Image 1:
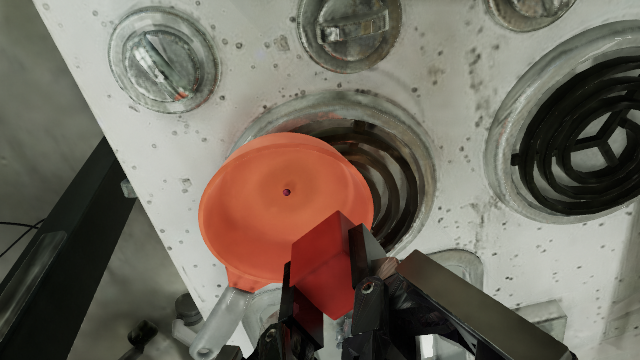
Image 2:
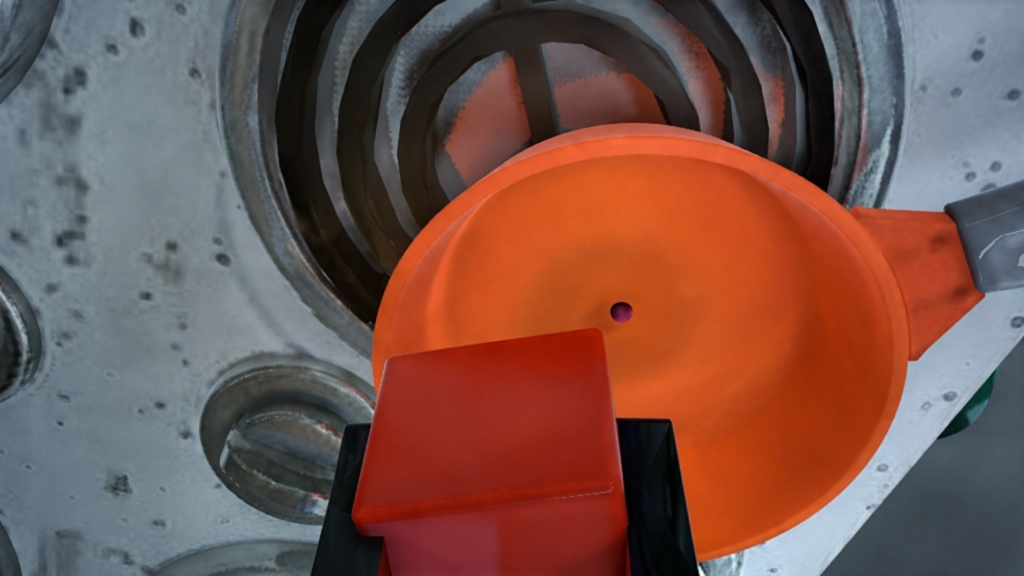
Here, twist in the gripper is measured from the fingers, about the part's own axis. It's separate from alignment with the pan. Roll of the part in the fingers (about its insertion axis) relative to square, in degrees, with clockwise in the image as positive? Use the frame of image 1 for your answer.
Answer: -8°
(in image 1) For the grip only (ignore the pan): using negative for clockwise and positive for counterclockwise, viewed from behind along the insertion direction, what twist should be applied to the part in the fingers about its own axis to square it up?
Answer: -8°
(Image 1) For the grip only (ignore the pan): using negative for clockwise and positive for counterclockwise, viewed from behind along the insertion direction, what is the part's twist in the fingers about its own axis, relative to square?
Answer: 8°
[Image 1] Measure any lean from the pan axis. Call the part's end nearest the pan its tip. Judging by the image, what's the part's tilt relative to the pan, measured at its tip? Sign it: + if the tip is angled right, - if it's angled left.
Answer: 5°
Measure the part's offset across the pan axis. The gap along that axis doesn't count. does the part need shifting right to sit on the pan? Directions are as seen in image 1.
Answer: no
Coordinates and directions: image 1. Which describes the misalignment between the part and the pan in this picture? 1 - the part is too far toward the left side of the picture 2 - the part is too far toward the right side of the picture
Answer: 2
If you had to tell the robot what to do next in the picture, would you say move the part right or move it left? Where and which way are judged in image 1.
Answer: I'd say move it left.
